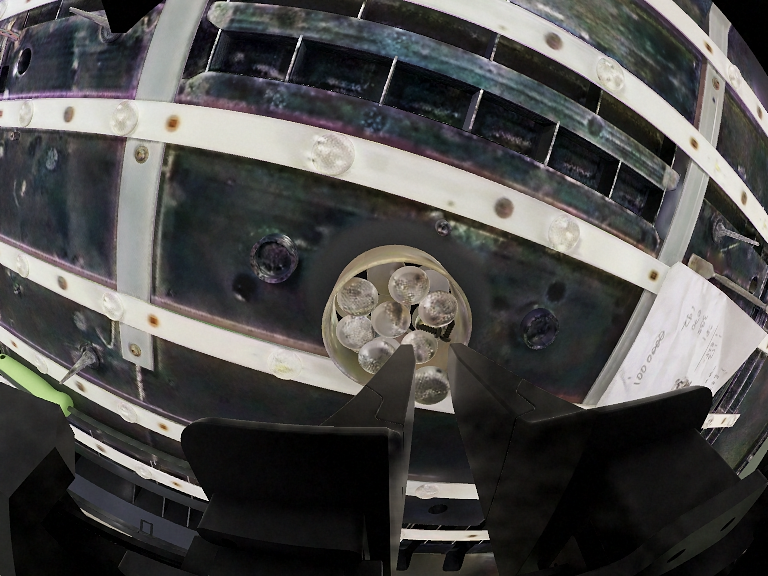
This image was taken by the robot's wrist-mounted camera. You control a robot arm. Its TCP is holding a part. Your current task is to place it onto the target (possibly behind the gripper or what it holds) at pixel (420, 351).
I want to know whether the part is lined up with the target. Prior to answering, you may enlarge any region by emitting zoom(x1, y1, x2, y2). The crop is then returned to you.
zoom(370, 340, 470, 440)
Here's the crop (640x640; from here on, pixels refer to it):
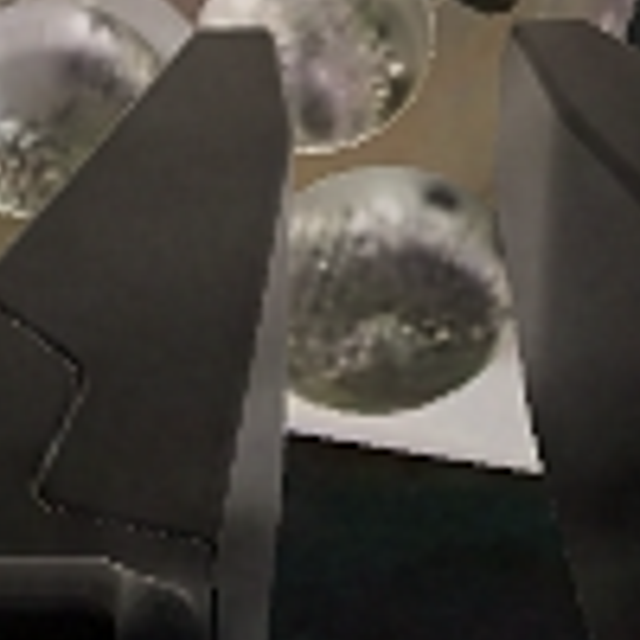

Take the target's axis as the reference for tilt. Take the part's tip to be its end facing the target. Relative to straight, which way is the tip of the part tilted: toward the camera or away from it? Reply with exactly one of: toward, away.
away

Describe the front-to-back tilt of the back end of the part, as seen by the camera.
Leaning toward the camera

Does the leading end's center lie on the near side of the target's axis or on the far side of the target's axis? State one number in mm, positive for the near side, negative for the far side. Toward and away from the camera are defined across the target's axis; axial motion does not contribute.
-0.3

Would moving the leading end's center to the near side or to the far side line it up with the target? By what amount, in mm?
0.3 mm to the near side

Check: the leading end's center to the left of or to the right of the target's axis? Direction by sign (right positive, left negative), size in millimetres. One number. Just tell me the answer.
0.4

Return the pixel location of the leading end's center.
(377, 284)

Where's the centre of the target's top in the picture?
(321, 73)

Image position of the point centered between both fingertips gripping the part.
(374, 118)

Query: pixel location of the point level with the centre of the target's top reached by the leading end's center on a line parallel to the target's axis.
(328, 75)

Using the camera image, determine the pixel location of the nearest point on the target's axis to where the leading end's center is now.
(370, 282)
